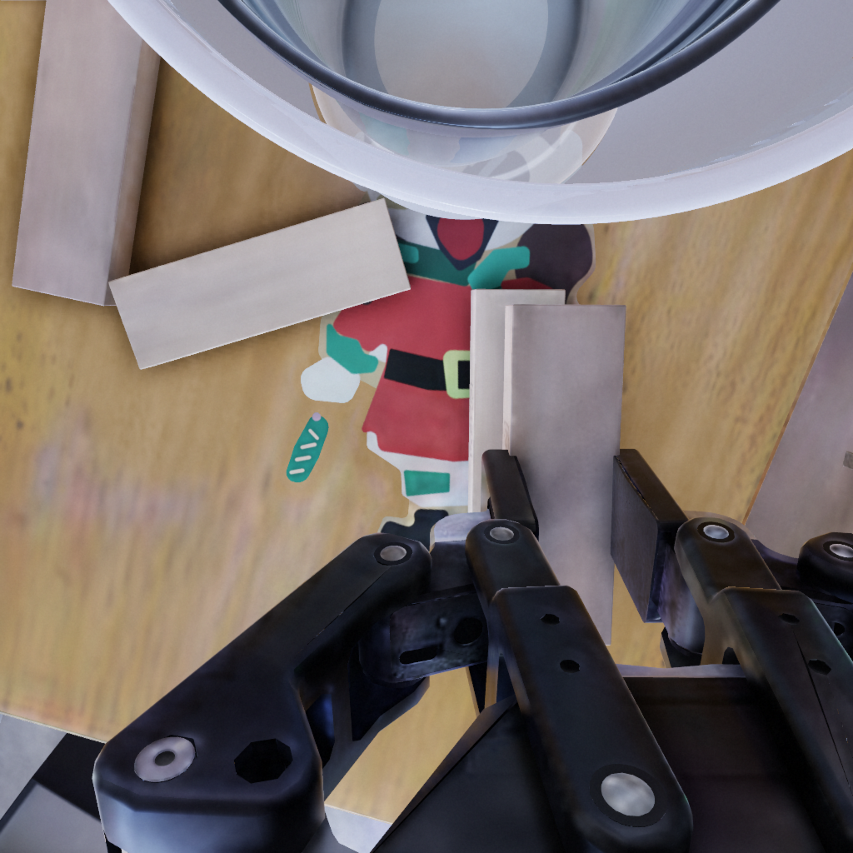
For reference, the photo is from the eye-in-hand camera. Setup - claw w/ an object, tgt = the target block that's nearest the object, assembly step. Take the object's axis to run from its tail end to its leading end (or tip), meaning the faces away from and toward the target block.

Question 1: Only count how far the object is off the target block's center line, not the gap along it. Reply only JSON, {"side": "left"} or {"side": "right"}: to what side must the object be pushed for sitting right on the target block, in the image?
{"side": "left"}

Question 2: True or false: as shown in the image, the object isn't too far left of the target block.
True

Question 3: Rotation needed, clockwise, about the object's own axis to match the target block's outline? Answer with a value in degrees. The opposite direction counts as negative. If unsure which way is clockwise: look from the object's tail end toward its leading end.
0

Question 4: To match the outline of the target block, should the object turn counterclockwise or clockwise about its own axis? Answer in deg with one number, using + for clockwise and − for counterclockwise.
0

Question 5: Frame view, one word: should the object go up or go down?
up
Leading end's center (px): [552, 467]
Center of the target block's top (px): [517, 429]
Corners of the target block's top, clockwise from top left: [474, 287], [567, 288], [556, 561], [469, 561]
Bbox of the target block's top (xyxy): [469, 287, 567, 561]
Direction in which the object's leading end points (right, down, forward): [-0.01, -0.15, 0.99]

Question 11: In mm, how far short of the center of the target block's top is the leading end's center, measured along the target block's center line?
Hard to tell from nearly end-on: probably 13 to 35 mm. A look from the side would settle it.
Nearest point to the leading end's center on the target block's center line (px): [534, 450]
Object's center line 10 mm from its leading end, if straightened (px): [560, 478]
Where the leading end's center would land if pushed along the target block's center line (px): [532, 444]
